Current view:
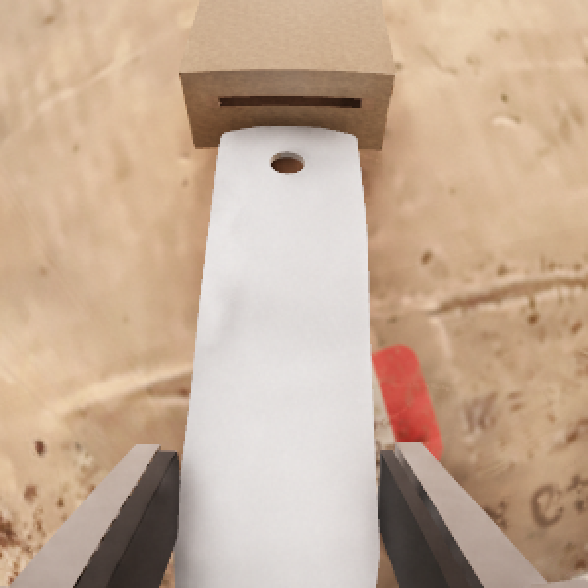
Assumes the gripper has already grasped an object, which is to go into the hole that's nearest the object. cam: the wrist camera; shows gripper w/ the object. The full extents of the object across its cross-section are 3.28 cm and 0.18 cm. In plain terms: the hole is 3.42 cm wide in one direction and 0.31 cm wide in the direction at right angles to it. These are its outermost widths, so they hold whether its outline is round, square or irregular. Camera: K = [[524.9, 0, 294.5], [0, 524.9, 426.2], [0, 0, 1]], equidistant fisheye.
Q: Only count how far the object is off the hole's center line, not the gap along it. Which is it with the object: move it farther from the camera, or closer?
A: Move it closer to the camera, 6.8 mm.
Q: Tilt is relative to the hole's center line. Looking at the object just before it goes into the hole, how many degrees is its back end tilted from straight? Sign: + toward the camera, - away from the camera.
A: +6°
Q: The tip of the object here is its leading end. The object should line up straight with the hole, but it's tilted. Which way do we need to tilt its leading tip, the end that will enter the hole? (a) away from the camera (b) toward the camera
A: b
